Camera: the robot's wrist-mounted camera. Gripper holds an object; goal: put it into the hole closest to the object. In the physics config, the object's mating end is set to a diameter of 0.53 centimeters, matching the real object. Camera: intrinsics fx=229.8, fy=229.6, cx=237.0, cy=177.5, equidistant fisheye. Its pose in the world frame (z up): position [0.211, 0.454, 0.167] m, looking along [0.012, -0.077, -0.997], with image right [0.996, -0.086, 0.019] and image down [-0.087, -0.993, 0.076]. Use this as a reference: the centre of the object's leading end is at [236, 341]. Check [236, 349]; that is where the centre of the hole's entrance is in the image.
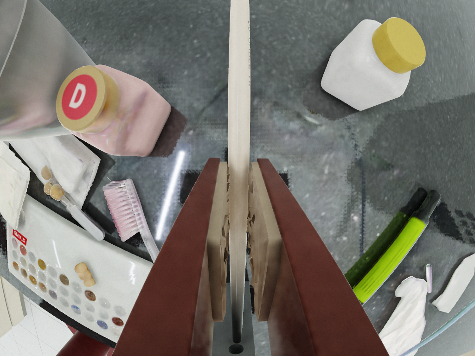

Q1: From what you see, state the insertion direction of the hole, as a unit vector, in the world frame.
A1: [0.00, -1.00, 0.00]

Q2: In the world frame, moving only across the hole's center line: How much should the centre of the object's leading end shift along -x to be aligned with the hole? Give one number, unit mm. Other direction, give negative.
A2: 0.5

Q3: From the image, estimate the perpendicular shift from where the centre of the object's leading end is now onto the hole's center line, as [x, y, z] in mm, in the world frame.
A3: [-0.5, 0.0, 4.7]
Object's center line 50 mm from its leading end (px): [237, 256]
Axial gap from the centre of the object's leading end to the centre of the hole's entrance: 0.3 mm

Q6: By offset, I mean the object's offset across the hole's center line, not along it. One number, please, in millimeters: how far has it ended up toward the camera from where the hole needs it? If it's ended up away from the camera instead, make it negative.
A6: -4.6 mm

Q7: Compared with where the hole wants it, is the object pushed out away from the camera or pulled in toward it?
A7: Pushed out

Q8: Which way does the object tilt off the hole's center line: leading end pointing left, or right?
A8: Left

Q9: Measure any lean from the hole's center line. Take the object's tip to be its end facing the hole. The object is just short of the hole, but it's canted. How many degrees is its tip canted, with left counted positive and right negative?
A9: +4°
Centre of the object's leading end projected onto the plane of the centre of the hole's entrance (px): [236, 342]

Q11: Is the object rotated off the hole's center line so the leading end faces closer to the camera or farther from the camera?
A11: Farther
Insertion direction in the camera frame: [0.09, 0.99, 0.08]
